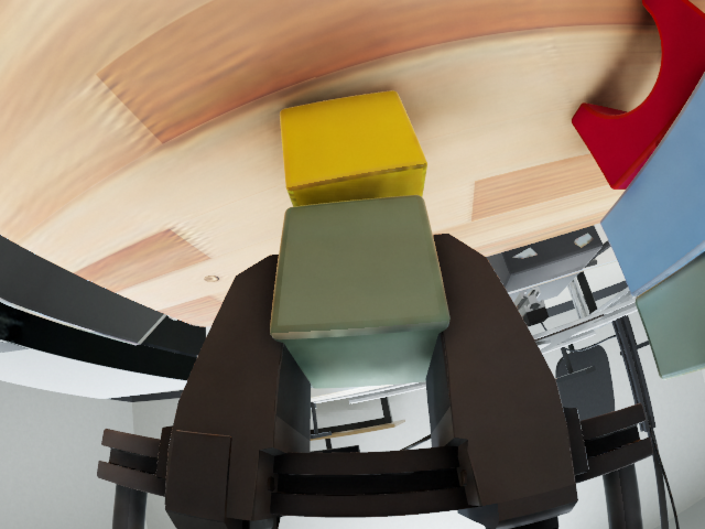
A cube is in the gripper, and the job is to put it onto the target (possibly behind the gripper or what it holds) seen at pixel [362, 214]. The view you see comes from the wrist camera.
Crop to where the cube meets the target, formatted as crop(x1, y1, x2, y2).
crop(200, 140, 480, 420)
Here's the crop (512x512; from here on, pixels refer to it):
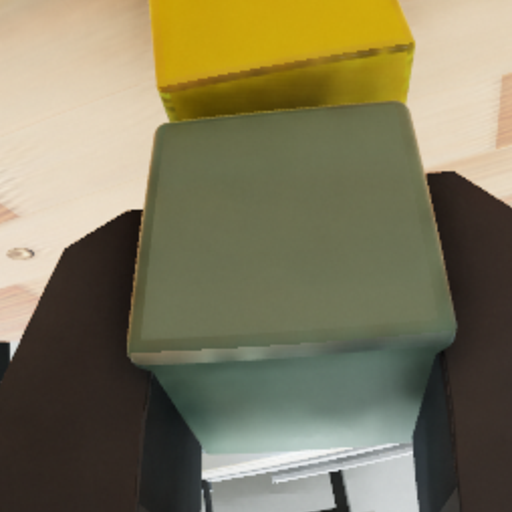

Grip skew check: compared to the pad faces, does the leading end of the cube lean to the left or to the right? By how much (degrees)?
left, 0.1 deg

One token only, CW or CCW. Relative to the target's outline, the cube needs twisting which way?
CW

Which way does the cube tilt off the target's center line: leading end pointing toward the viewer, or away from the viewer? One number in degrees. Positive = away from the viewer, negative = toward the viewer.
12.7

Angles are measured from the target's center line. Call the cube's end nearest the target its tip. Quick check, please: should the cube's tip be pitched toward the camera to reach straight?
Yes

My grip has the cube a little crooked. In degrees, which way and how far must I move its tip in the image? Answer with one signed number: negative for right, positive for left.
7.2°

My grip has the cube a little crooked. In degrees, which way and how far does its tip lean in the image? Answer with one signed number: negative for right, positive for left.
-7.2°

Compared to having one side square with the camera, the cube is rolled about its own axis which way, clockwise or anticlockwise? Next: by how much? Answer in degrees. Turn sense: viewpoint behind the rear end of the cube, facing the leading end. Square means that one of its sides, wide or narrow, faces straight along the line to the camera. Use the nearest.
anticlockwise, 4.3 deg

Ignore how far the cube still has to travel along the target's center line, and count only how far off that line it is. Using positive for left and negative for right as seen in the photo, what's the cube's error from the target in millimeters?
+1.9 mm

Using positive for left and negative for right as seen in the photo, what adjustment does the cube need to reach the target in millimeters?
-1.9 mm

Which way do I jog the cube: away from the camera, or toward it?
toward

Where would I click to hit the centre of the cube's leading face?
(292,190)

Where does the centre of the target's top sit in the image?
(295,136)

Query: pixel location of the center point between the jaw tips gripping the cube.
(295,250)

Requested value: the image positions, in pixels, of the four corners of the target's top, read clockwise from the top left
(153,89), (422,42), (397,172), (199,209)

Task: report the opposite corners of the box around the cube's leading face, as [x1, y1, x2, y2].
[152, 92, 408, 264]

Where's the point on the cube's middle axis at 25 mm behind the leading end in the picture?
(299,374)

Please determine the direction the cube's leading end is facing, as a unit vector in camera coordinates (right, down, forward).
[-0.02, -0.80, 0.60]

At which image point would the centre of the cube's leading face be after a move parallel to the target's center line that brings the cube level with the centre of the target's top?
(283,149)
